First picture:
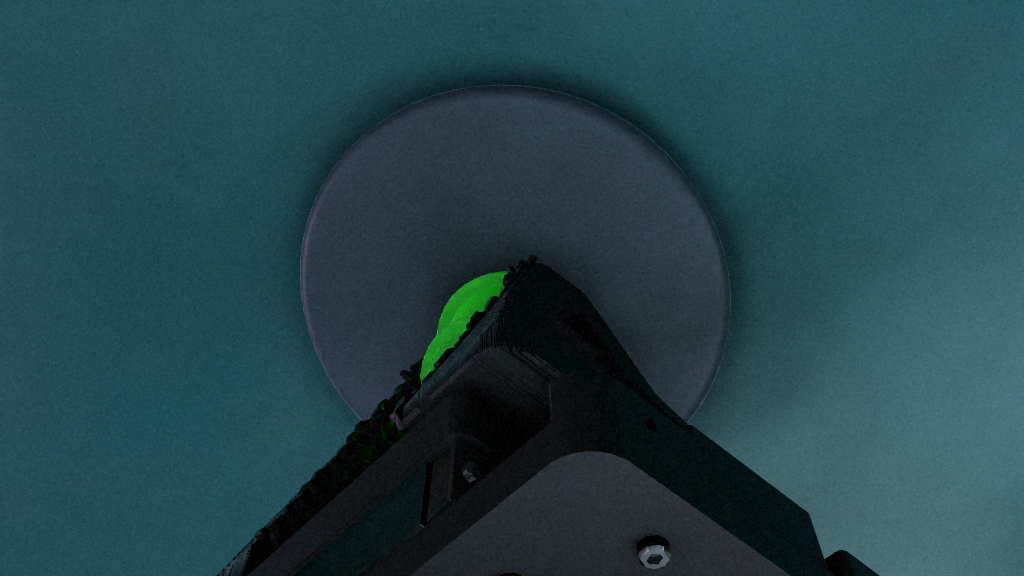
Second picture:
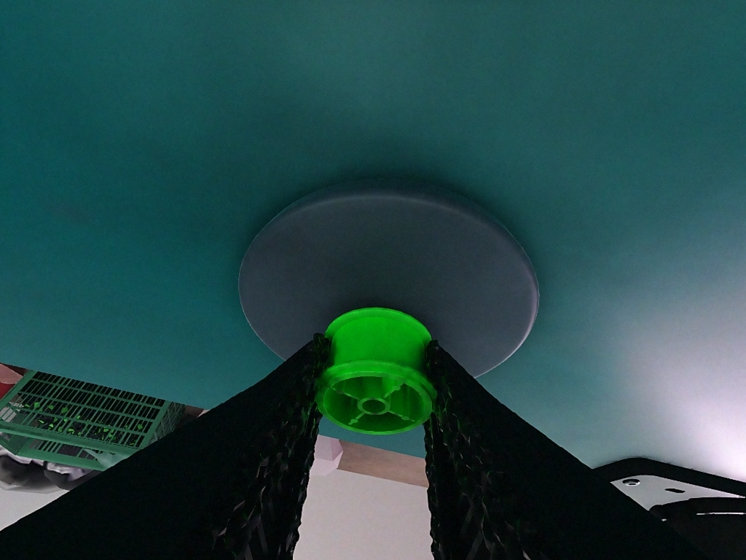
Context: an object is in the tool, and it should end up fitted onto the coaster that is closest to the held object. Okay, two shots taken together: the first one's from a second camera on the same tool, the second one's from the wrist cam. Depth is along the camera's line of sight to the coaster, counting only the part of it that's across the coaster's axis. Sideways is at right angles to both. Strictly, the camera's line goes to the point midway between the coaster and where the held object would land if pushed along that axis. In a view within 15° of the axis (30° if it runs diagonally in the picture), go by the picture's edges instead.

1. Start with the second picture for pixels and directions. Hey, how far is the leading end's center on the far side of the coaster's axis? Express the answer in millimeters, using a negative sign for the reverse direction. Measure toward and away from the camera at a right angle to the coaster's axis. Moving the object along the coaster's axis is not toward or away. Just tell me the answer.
-4.5
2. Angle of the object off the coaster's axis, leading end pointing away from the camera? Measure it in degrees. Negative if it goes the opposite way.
5
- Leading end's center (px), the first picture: [515, 337]
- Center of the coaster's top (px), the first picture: [504, 312]
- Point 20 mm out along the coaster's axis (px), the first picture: [486, 349]
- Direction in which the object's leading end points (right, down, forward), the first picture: [0.12, -0.44, 0.89]
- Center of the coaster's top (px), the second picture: [382, 329]
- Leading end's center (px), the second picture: [378, 343]
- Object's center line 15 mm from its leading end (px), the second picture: [375, 384]
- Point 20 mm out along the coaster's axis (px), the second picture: [379, 382]
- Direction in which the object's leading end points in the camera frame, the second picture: [0.06, -0.62, 0.78]
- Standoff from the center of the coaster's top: 9.0 mm
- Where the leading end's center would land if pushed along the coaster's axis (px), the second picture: [379, 321]
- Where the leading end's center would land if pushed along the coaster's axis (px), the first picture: [521, 321]
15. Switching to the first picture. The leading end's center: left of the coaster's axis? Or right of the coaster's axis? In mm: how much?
4.7 mm right
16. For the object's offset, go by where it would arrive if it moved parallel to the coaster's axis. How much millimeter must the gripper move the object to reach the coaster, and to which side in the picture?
4.7 mm to the left
